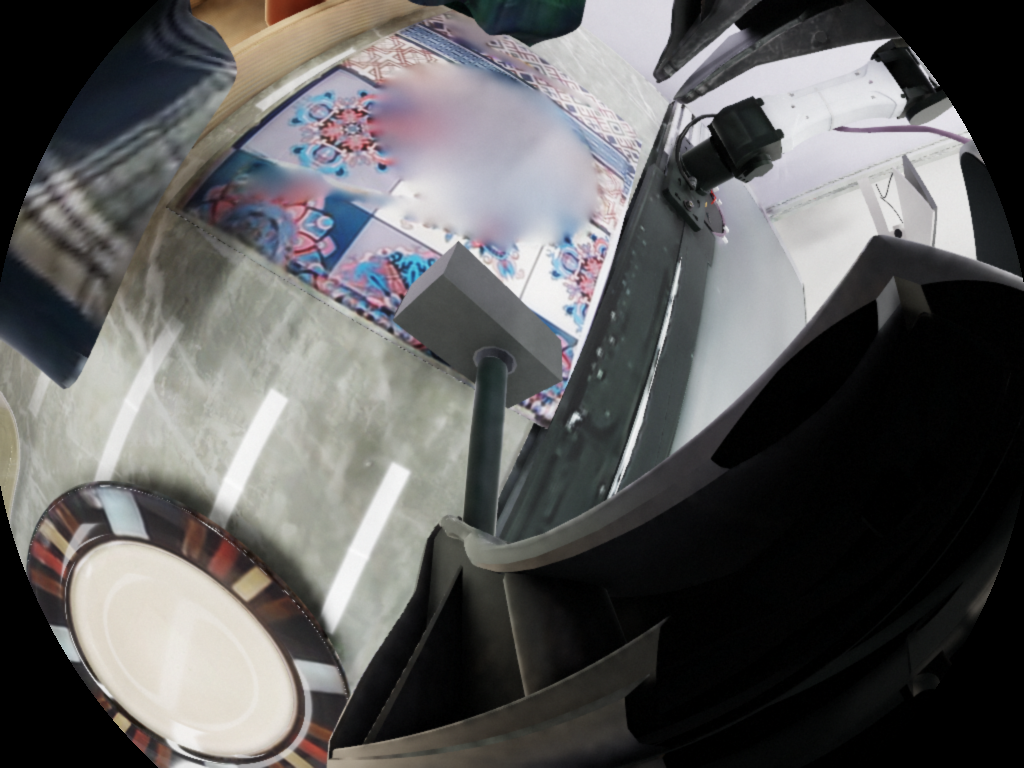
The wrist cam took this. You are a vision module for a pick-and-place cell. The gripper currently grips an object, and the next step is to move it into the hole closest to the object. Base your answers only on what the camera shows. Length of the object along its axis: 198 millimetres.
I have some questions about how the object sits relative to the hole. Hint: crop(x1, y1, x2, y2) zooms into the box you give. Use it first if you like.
crop(400, 340, 550, 490)
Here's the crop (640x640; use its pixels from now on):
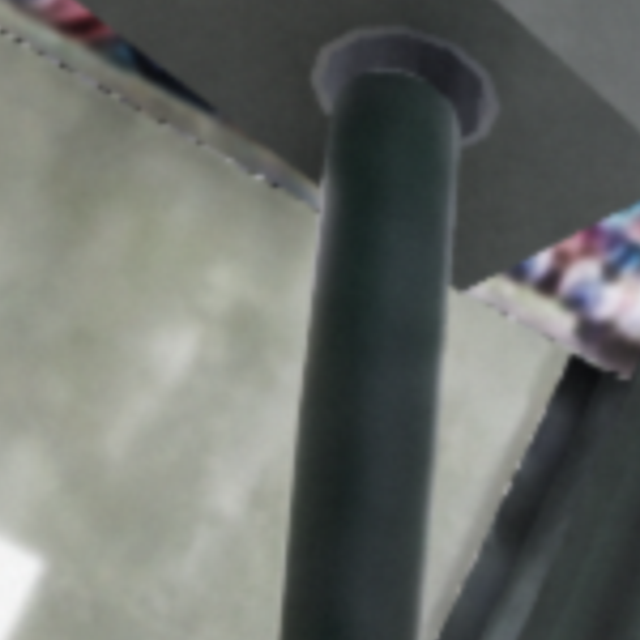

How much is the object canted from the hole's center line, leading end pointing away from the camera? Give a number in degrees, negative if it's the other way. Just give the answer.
8

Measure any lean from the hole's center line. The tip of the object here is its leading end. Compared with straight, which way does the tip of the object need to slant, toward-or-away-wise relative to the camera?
Toward the camera

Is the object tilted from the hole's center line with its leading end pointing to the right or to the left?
left

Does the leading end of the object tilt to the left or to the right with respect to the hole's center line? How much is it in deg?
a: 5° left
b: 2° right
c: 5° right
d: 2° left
d

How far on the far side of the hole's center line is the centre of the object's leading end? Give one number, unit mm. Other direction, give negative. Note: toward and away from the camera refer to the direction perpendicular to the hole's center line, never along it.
0
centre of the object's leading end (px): (398, 98)
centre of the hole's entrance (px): (405, 93)
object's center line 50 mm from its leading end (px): (363, 485)
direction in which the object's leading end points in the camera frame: [0.02, -0.65, 0.76]
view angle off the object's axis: 37°
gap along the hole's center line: 1 mm
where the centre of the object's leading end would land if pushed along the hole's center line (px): (399, 89)
